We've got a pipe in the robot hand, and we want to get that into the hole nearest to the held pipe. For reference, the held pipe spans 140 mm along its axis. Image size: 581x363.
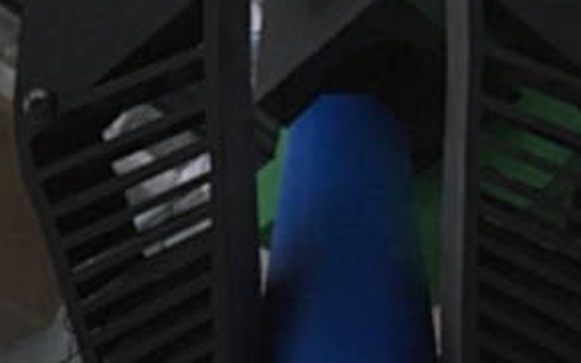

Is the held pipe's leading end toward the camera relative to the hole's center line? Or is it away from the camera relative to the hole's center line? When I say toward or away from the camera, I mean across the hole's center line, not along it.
Away
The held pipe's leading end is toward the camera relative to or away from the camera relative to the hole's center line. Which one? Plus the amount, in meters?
Away, 0.0039 m
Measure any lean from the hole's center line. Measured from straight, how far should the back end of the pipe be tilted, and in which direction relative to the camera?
16°, away from the camera
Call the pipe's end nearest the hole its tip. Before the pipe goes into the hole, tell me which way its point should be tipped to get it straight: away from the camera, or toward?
Toward
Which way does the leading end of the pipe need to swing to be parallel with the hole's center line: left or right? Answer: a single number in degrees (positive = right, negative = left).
-1
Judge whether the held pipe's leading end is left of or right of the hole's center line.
Left
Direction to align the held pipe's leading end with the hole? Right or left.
Right
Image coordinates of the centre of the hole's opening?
(388, 101)
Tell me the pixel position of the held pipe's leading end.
(347, 145)
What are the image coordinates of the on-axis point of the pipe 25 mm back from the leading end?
(347, 218)
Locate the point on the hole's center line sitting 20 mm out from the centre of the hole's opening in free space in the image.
(396, 177)
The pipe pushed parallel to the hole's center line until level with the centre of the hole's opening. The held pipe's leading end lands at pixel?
(346, 119)
